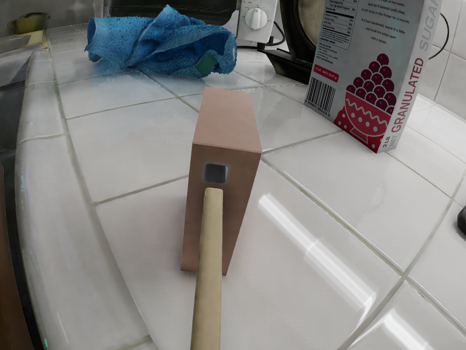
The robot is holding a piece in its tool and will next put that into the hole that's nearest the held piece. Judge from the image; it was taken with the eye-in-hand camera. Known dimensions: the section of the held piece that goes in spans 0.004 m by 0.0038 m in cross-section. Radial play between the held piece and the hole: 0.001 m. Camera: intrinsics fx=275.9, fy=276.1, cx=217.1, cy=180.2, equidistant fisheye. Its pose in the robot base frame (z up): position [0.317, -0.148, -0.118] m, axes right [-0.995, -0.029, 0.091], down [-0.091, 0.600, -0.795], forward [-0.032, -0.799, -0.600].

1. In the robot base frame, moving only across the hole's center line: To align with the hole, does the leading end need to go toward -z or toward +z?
-z
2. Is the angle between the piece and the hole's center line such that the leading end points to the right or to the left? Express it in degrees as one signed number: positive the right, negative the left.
-0.3
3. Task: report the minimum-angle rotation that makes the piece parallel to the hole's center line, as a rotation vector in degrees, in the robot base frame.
[1, 0, 0]
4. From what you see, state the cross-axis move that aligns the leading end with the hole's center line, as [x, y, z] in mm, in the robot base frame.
[-0.4, 0.0, -2.9]
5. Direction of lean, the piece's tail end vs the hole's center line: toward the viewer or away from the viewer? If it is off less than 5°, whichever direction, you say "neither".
neither
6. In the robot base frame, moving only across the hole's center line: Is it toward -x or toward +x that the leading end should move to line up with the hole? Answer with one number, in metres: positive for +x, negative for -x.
0.000
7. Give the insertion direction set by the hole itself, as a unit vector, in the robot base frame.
[0.00, -1.00, 0.00]
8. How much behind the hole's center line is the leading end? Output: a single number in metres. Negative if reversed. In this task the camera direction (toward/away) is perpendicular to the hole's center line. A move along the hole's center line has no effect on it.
-0.003
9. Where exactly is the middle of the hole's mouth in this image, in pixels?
(215, 173)
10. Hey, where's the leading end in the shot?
(213, 194)
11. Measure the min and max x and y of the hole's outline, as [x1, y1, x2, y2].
[203, 163, 228, 183]
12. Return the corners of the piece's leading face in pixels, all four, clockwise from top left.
(205, 186), (223, 189), (220, 201), (203, 199)
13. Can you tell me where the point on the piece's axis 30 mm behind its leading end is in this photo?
(206, 327)
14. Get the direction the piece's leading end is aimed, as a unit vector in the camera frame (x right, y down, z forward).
[0.02, -0.61, 0.79]
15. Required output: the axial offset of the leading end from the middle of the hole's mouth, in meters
0.012 m
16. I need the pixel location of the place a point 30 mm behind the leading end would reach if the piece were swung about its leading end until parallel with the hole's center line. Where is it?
(205, 325)
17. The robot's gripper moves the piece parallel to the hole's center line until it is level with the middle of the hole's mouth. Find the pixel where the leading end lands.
(215, 164)
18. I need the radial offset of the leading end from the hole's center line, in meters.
0.003 m
